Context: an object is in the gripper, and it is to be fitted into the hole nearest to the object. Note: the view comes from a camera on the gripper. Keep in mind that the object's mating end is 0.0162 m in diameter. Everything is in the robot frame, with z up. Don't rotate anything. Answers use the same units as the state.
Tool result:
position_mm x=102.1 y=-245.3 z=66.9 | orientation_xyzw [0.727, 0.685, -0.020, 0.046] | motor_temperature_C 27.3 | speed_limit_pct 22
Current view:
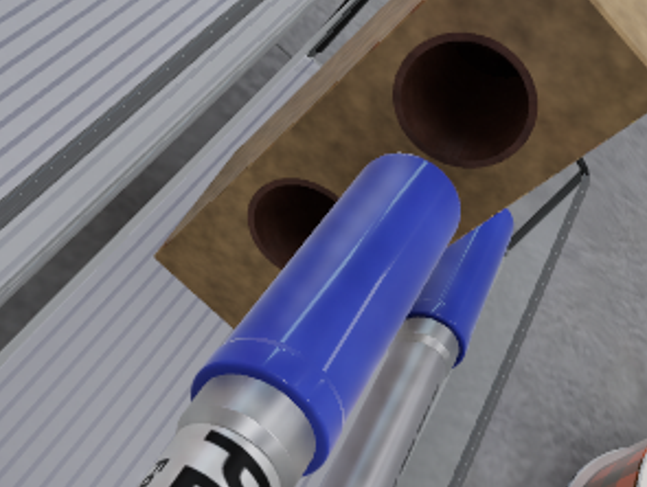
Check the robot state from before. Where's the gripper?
x=102.1 y=-245.3 z=66.9
